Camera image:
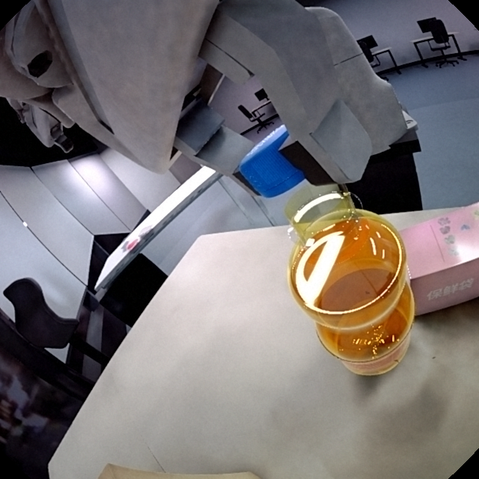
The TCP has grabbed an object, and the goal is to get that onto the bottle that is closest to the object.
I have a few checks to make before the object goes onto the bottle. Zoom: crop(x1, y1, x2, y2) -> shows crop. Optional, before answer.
crop(250, 120, 390, 260)
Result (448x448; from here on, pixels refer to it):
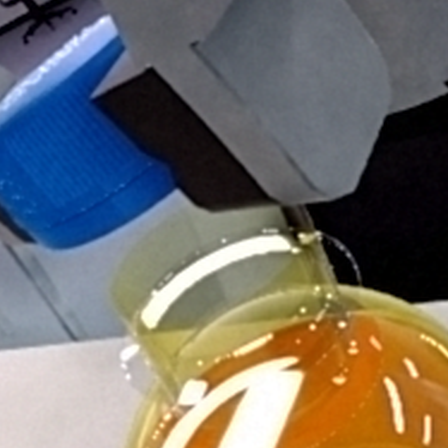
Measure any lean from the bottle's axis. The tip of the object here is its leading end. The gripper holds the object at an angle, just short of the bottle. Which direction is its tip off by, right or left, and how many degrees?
Right, 8 degrees
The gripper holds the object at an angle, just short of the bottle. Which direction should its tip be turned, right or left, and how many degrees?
Left, 8 degrees
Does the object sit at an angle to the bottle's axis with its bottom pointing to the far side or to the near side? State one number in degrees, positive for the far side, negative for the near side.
-5
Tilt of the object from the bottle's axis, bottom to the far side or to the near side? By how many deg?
near side, 5 degrees
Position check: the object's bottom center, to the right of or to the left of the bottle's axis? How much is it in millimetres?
left, 2.0 mm
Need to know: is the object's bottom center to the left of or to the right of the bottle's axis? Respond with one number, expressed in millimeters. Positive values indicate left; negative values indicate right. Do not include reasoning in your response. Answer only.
2.0
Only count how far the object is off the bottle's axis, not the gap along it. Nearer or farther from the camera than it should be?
farther
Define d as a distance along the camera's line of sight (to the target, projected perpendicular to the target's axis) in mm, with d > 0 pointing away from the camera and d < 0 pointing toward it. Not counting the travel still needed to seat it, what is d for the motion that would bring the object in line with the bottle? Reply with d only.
-2.2
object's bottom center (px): [139, 168]
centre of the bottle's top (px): [225, 289]
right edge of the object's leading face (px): [238, 94]
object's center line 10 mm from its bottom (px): [82, 99]
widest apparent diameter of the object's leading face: 249 px
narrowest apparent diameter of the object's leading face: 72 px
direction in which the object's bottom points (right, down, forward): [0.67, 0.66, 0.34]
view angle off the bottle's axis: 58 degrees
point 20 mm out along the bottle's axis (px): [148, 148]
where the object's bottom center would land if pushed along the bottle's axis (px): [206, 288]
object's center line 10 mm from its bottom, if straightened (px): [92, 93]
